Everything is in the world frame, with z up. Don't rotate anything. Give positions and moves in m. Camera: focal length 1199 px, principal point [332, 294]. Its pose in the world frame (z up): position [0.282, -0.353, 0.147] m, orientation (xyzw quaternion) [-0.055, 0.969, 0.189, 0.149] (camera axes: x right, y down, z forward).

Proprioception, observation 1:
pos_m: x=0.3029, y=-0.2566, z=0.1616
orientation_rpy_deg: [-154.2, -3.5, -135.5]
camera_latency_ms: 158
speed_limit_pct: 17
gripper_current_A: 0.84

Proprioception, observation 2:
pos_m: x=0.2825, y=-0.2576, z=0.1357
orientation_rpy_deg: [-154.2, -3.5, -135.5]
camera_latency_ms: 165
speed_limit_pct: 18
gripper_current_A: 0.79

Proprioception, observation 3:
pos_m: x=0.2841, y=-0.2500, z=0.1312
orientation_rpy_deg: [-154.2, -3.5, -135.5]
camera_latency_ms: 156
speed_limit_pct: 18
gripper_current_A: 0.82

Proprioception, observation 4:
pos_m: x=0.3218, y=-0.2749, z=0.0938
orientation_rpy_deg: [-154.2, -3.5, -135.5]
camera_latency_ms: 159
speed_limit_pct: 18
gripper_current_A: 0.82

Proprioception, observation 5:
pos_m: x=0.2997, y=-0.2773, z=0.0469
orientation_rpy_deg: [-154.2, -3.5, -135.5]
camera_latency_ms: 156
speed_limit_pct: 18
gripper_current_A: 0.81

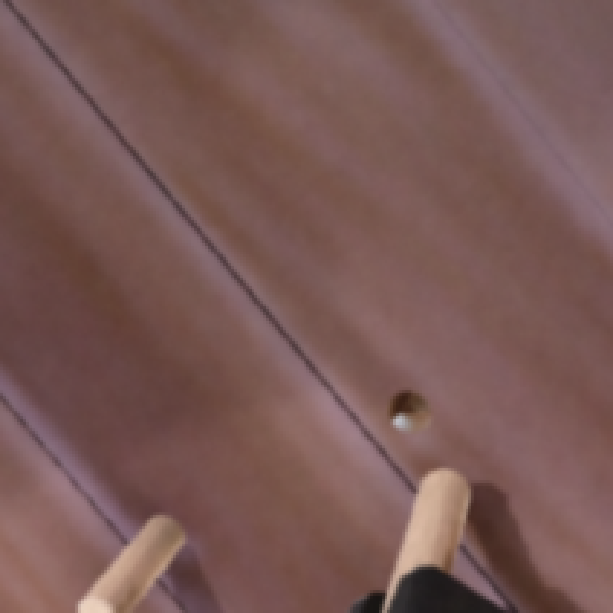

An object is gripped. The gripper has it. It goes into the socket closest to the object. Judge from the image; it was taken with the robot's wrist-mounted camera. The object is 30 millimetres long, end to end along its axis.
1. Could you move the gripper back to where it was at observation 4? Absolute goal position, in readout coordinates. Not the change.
x=0.3218, y=-0.2749, z=0.0938
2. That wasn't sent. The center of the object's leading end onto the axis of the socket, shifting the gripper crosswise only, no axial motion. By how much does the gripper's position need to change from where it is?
x=0.0068, y=-0.0039, z=0.0000
